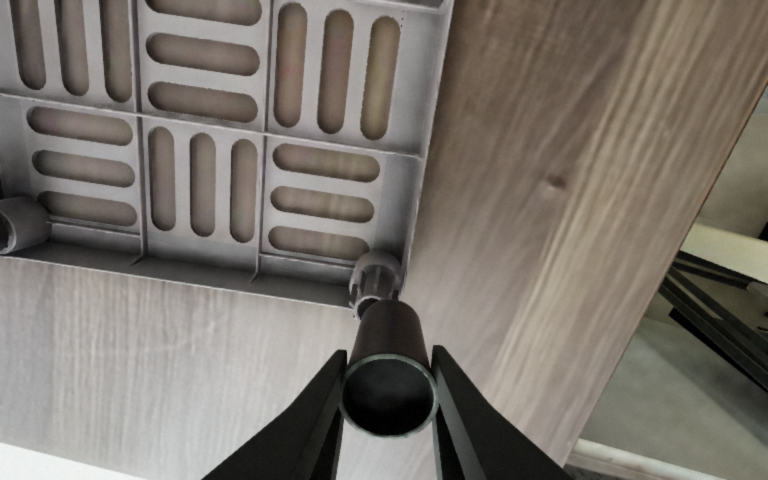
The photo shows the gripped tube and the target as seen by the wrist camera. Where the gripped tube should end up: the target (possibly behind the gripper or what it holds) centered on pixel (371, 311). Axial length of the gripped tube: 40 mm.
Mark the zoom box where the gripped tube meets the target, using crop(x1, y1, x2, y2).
crop(290, 240, 470, 420)
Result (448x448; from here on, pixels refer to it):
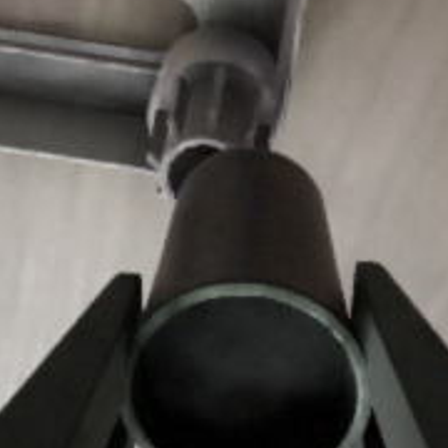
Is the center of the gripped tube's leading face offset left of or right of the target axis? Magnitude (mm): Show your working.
Leading end at (250, 211), target at (203, 177)
Gap along the axis ≈ 4.8 mm
Pushed straight on, it lands at (250, 196)
Its miss has a component of 49.3 px right
Scale that way ≈ 6.37 px/mm
Offset = 49.3 / 6.37 = 7.7 mm
So: 7.7 mm right
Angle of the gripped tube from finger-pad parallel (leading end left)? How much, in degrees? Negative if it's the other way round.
0
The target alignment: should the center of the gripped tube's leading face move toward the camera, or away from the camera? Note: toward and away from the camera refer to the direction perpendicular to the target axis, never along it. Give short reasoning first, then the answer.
Leading end at (250, 211), target at (203, 177)
Gap along the axis ≈ 4.8 mm
Pushed straight on, it lands at (250, 196)
Its miss has a component of 13.4 px away from the camera
Scale that way ≈ 5.76 px/mm
Offset = 13.4 / 5.76 = 2.3 mm
So: Toward
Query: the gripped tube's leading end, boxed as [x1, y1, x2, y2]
[176, 143, 324, 276]
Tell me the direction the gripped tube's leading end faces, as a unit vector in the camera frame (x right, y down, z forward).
[0.03, -0.27, 0.96]
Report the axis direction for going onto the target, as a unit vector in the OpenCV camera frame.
[0.04, -0.27, 0.96]
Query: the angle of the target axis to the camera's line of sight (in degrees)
28
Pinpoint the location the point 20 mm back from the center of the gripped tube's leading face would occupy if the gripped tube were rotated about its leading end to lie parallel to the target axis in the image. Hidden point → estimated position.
(246, 289)
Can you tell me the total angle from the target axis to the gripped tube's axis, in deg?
1
